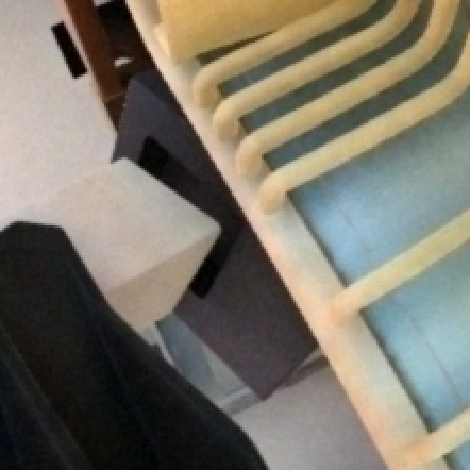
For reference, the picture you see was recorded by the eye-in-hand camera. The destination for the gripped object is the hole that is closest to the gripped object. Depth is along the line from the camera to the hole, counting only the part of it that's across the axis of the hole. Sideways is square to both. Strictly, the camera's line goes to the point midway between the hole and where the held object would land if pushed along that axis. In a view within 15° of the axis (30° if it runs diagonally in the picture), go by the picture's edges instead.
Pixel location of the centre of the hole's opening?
[176, 221]
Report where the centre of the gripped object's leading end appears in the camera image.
[147, 237]
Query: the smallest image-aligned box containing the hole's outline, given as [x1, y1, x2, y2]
[121, 132, 246, 302]
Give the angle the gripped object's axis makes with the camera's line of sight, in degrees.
37
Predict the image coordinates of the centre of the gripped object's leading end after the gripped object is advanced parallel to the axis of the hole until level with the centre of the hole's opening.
[175, 221]
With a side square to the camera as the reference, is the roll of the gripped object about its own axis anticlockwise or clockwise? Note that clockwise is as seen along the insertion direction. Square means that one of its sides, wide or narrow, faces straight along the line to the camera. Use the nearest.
Anticlockwise
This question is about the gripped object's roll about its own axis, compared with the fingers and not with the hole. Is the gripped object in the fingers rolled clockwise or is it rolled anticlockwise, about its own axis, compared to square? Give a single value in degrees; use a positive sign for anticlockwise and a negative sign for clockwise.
3
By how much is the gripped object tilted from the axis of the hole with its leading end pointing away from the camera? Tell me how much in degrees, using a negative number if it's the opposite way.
20
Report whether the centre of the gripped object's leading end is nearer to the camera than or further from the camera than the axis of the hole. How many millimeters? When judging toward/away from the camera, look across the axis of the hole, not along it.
0 mm
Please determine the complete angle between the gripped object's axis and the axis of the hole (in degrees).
20
